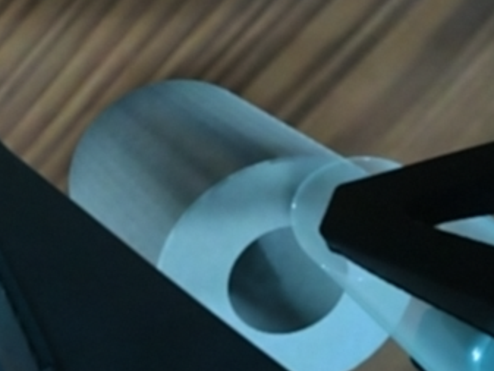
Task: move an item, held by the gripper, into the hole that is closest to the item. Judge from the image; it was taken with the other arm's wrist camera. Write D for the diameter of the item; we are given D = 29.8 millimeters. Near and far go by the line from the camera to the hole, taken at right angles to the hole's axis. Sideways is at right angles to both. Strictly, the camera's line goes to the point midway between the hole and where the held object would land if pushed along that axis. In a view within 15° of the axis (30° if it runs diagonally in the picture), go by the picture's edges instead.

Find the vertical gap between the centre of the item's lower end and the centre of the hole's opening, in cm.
0.9 cm
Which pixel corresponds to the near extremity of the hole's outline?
[244, 248]
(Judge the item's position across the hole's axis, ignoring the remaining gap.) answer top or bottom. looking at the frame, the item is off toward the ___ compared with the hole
top
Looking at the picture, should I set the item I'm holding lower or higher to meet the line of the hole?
lower
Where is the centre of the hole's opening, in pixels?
[287, 281]
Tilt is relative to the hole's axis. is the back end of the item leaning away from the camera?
no
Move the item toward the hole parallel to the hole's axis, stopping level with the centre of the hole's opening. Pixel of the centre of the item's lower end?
[328, 194]
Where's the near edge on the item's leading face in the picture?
[309, 174]
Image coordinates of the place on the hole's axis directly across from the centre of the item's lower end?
[320, 310]
